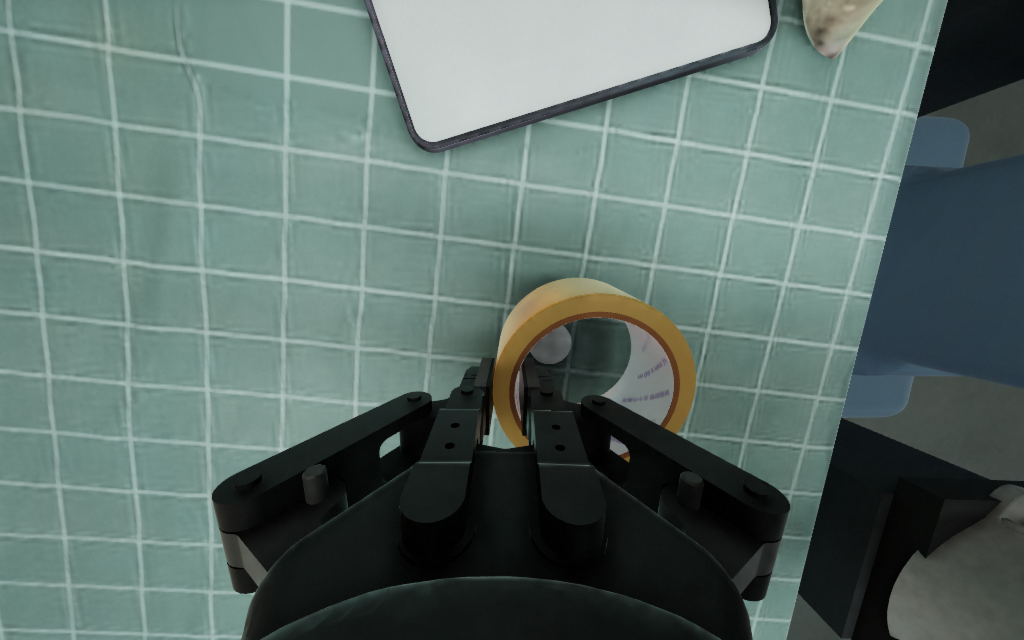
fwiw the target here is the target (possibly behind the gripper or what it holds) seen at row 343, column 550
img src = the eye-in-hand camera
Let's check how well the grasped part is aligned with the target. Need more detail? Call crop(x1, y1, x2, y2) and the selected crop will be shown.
crop(410, 180, 660, 430)
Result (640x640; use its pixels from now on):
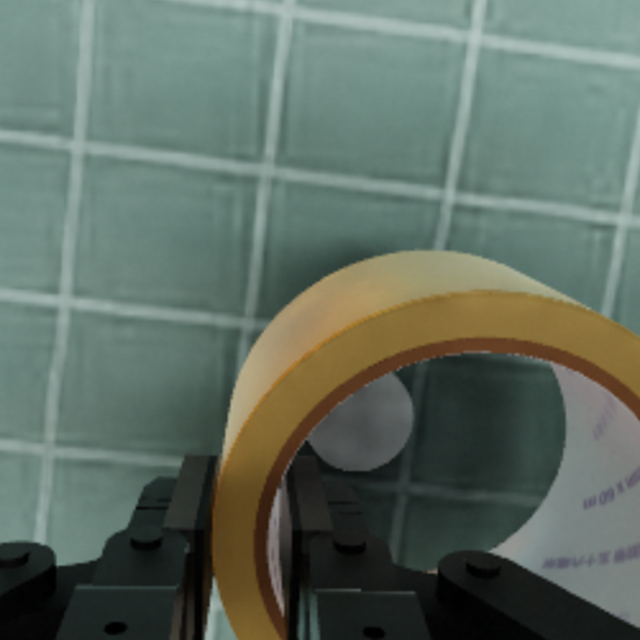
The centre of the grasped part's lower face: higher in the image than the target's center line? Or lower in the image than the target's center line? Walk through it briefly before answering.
Leading end at (416, 439), target at (360, 419)
Gap along the axis ≈ 6.8 mm
Pushed straight on, it lands at (410, 432)
Its miss has a component of 13.7 px down in the image
Scale that way ≈ 3.8 px/mm
Offset = 13.7 / 3.8 = 3.6 mm
=> Lower
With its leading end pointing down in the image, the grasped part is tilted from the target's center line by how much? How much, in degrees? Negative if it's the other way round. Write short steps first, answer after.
Leading end at (416, 439)
50 mm back along its center line: (464, 536)
If it were straight, that would be at (486, 507)
The difference has a component of 29.5 px down in the image
At about 5.13 px/mm, that's 29.5 / 5.13 = 5.8 mm
Its tail end leans asin(5.8 / 50) = 7° that way, so its leading end points up in the image
=> -7
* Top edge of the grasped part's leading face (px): (427, 249)
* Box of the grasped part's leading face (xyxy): [228, 250, 608, 605]
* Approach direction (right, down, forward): [-0.06, -0.15, 0.99]
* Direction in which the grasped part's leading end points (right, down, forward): [0.01, -0.26, 0.96]
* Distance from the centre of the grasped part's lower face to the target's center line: 13.4 mm
